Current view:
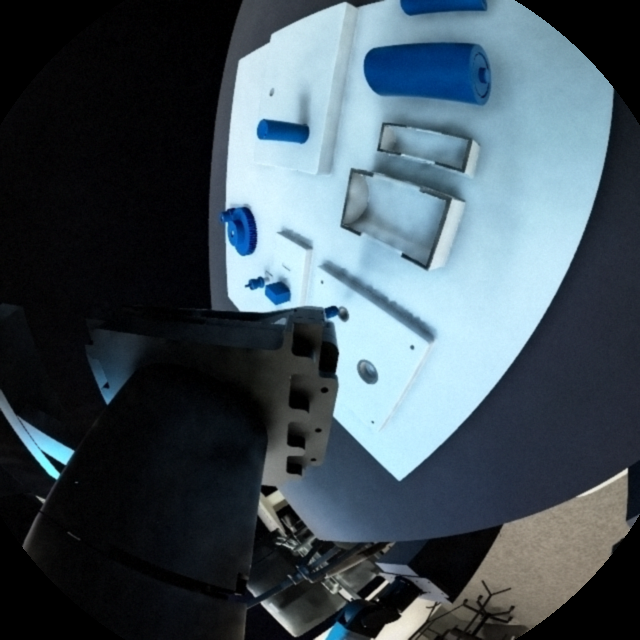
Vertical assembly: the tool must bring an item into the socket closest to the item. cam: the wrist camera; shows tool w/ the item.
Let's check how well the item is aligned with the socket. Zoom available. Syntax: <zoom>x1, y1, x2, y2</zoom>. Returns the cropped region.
<zoom>290, 260, 390, 360</zoom>
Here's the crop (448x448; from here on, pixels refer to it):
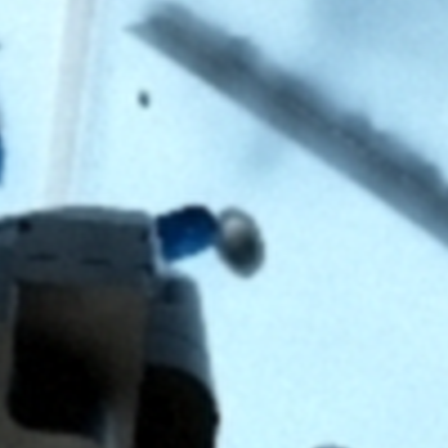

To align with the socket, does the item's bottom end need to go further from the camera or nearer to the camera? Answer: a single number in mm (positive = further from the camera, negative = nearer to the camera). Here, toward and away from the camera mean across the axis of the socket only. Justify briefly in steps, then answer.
Leading end at [200, 227], socket at [238, 243]
Gap along the axis ≈ 10.9 mm
Pushed straight in, it lands at [247, 209]
Its miss has a component of 20.4 px nearer to the camera
Scale that way ≈ 3.83 px/mm
Offset = 20.4 / 3.83 = 5.3 mm
Answer: 5.3

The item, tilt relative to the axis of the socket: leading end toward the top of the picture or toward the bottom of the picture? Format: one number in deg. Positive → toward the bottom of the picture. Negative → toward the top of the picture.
1
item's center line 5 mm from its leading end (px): [180, 234]
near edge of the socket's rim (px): [253, 237]
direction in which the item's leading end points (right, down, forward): [0.67, -0.25, 0.69]
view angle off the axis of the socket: 50°
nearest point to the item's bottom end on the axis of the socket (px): [191, 261]
